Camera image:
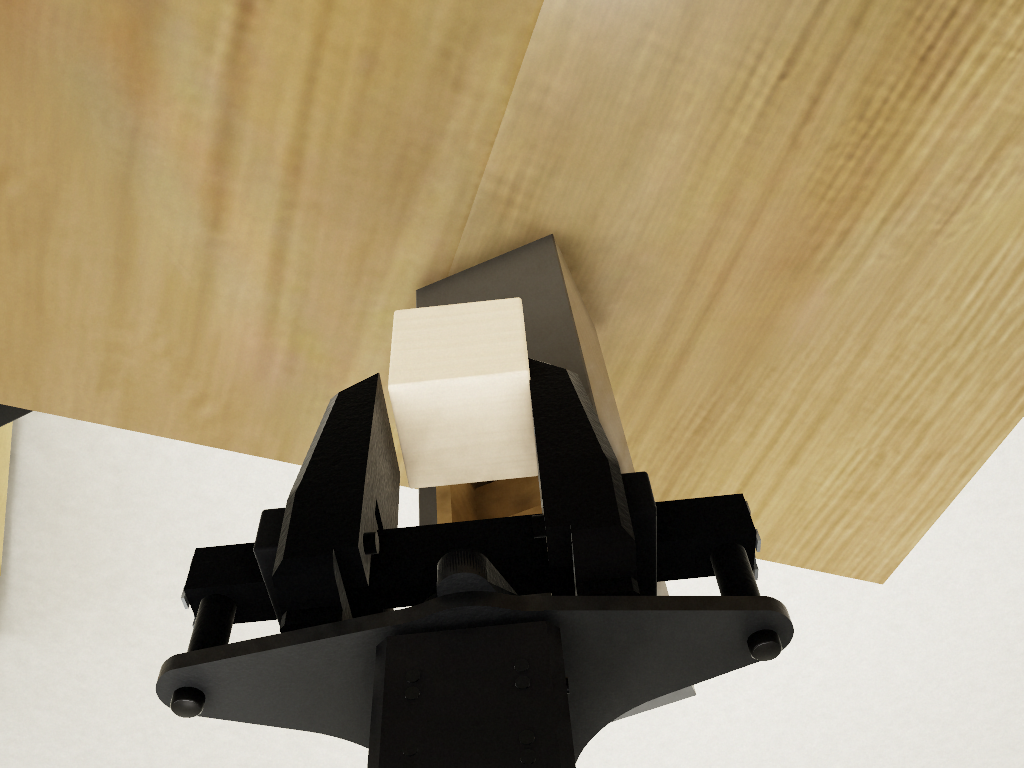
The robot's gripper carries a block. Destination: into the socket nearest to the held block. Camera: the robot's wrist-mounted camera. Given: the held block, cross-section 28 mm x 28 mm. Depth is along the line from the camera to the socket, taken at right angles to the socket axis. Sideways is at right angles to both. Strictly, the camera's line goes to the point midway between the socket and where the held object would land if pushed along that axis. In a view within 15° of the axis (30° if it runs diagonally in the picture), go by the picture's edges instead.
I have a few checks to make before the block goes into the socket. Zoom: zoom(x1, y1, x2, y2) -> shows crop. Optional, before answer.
zoom(270, 260, 720, 710)
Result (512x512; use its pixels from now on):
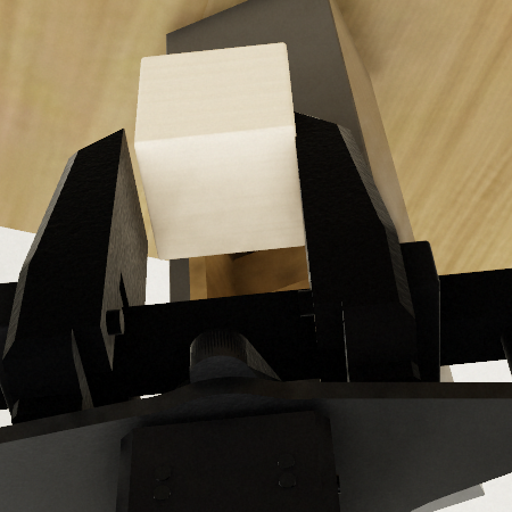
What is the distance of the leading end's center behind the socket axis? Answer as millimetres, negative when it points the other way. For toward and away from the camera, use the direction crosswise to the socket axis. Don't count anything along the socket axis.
-7.7
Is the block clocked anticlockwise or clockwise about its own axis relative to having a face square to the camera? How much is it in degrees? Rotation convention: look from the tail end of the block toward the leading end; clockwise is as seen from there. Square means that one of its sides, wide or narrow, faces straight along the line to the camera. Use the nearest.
4° clockwise
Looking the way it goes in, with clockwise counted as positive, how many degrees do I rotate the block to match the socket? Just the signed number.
-2
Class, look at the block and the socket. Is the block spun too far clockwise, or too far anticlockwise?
clockwise
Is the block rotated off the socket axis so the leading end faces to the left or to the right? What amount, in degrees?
17° left
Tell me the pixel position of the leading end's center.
(231, 206)
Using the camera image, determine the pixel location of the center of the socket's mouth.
(274, 234)
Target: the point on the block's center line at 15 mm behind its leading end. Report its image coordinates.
(222, 146)
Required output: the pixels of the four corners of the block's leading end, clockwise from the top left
(162, 169), (297, 155), (307, 247), (158, 262)
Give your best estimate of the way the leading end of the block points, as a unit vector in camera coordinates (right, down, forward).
[0.09, 0.79, 0.61]
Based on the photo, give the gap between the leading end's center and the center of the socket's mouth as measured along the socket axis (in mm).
18.3
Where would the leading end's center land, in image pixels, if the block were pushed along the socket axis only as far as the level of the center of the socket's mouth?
(267, 266)
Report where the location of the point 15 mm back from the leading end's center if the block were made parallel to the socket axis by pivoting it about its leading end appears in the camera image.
(198, 152)
